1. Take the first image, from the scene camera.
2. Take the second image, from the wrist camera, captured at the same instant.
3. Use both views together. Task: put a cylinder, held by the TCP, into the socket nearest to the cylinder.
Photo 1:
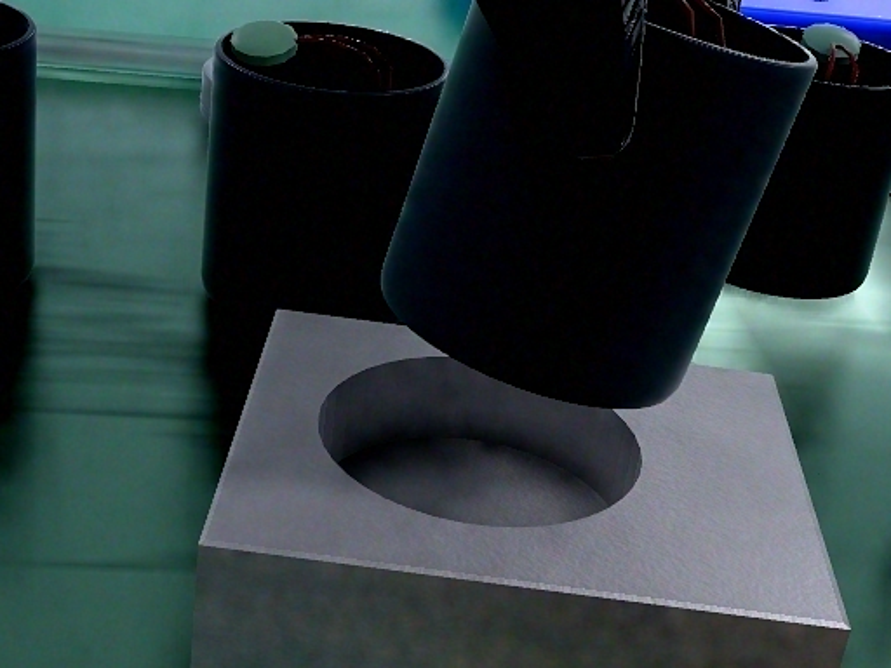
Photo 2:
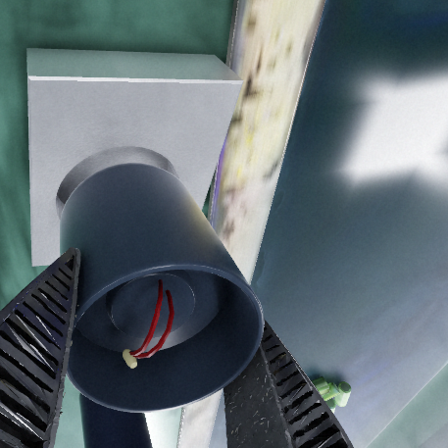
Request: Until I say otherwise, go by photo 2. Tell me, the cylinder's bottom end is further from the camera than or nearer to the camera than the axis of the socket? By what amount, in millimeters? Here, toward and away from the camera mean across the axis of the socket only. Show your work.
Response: Photo 2: leading end at [127, 222], socket at [119, 199]
Photo 1: leading end at [528, 333], socket at [480, 434]
Let g be the gap along the axis, d the offset away from photo 2's camera, and s the offset to the right in photo 2
s ≈ 0.6 mm
In photo 2 it looks 11.2 mm out along the axis: 0.68 g + 0.73 d = 11.2
In photo 1 it looks 21.1 mm out along the axis: 0.87 g - 0.2 d - 0.46 s = 21.1
Solving: g = 23.1 mm, d = -6.2 mm
Answer: 6.2 mm nearer
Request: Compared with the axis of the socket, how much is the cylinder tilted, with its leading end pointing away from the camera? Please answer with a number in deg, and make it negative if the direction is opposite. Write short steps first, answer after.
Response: If it were straight, the cylinder would be seen about 47° from end-on
It's seen about 35° from end-on
Its tail end leans 47 - 35 = 12° nearer to the camera, so its leading end points further from the camera
Answer: 12
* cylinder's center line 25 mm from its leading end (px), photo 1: [571, 218]
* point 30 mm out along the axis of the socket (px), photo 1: [501, 302]
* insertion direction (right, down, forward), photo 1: [-0.12, 0.89, 0.45]
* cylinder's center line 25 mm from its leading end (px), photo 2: [137, 256]
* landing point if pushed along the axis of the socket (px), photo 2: [117, 190]
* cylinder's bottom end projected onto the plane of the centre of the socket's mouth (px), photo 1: [511, 434]
